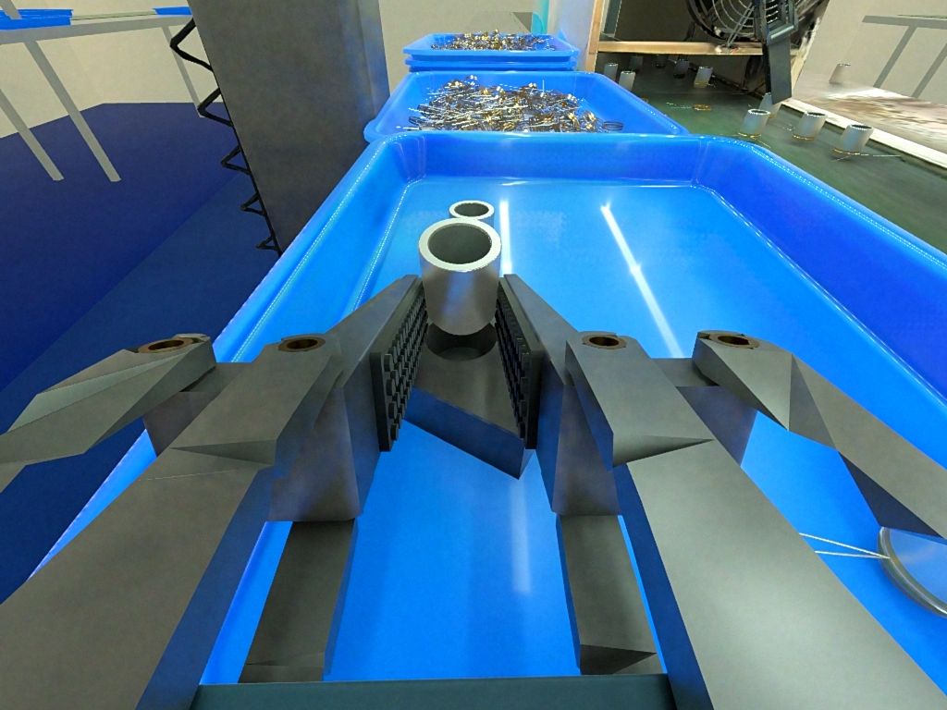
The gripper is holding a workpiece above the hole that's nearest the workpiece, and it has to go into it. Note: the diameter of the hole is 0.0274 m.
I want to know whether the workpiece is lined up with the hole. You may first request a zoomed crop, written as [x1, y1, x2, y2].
[390, 160, 620, 390]
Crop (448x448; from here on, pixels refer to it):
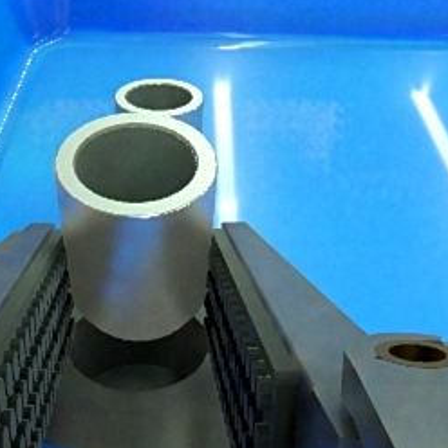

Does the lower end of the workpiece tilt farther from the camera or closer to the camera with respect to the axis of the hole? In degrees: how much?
Farther, 11 degrees

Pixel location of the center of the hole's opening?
(138, 341)

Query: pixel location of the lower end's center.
(139, 297)

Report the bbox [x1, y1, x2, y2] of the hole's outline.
[67, 299, 208, 390]

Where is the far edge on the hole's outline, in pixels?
(137, 298)

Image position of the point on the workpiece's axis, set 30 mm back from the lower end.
(136, 166)

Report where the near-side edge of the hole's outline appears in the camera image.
(139, 391)

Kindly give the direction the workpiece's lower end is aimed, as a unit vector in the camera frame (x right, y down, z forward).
[-0.01, 0.58, 0.81]

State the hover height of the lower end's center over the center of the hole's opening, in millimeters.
10 mm

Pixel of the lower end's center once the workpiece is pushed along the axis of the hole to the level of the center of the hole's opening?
(140, 339)

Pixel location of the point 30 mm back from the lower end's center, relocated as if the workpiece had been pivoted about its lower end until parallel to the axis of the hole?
(135, 146)
